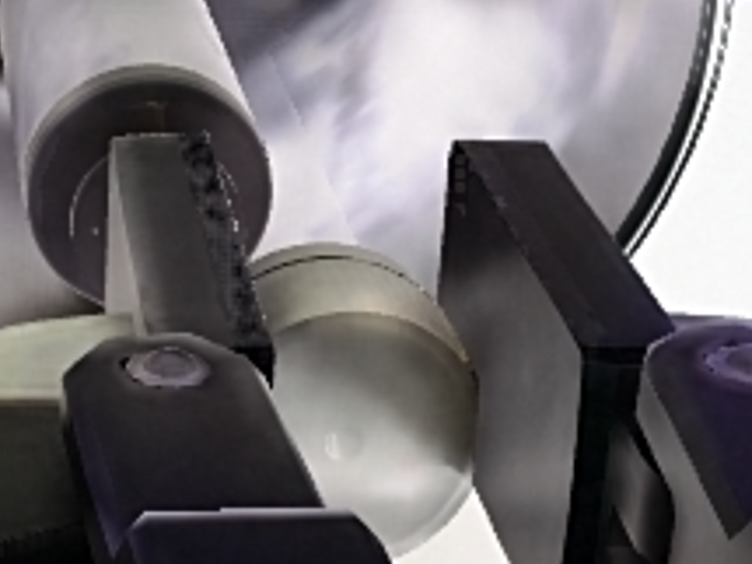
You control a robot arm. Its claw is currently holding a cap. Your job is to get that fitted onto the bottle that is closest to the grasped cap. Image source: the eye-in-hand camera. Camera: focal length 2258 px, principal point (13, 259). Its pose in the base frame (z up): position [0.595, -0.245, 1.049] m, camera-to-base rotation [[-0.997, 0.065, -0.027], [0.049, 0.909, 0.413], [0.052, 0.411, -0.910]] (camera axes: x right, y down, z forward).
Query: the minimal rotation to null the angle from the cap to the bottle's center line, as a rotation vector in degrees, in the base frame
[-4, 0, 0]
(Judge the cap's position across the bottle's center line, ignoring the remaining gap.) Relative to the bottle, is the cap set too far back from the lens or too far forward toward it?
Too far forward toward the lens, 1.3 mm.
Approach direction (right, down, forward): [-0.05, -0.41, 0.91]
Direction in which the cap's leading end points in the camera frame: [-0.04, -0.35, 0.94]
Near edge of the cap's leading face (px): (275, 248)
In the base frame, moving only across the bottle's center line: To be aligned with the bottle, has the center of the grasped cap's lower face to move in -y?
No
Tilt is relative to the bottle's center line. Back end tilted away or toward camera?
toward
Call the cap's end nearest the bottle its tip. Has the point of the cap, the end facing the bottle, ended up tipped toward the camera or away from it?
Away from it
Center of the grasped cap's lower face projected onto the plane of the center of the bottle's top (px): (248, 196)
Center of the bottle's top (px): (160, 238)
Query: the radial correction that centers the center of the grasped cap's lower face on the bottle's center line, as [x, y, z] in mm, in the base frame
[8.2, 3.7, 0.0]
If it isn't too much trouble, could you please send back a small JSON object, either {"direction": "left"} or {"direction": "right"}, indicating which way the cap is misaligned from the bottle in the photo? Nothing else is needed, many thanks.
{"direction": "right"}
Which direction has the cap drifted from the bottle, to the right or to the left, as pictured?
It has drifted to the right.
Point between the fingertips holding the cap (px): (317, 258)
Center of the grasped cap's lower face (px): (314, 371)
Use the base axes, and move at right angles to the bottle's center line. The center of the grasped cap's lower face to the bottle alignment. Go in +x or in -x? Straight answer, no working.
+x
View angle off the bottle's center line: 25 degrees
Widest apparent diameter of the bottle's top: 175 px
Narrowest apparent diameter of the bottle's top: 158 px
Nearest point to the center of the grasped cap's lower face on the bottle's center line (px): (210, 420)
